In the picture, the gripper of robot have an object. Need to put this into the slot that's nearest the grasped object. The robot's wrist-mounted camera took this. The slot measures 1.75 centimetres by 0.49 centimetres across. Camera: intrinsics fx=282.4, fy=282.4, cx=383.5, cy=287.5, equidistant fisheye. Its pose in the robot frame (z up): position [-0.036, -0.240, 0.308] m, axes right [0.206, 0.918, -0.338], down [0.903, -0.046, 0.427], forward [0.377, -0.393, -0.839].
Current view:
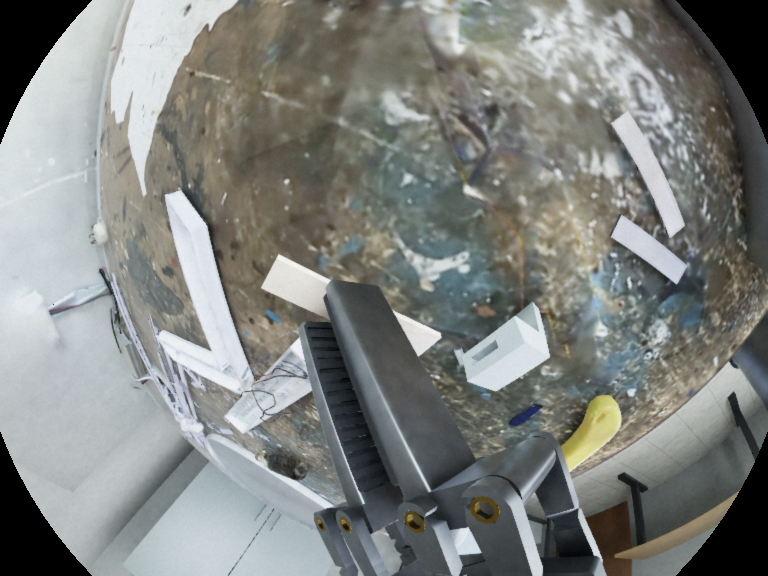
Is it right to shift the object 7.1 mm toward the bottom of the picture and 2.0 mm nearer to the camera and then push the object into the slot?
Not yet. That move goes the wrong way. Twist the object 3.3° clockwise, as seen from its back end. Shift the object 7.1 mm toward the top of the picture and 2.0 mm nearer to the camera. Then slide it straight in.

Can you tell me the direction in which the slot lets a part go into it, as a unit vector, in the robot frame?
[0.69, 0.59, -0.41]

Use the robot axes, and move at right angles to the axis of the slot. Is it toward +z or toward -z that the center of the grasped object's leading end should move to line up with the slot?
-z

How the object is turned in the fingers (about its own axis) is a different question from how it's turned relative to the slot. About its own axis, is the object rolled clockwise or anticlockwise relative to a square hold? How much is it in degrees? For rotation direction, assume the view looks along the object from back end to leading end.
Anticlockwise, 2.2°

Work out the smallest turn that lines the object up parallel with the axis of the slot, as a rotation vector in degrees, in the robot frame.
[0, 0, 0]

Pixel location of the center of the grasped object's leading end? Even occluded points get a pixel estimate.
x=429, y=345

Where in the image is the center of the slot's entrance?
x=484, y=353

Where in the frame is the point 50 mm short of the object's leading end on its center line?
x=326, y=298

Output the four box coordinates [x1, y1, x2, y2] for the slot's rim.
[470, 339, 498, 365]

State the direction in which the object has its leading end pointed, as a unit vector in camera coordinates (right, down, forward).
[0.83, 0.43, 0.36]

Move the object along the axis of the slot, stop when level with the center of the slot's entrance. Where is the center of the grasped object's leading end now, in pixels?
x=475, y=364

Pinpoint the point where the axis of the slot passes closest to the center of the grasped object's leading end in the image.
x=438, y=331
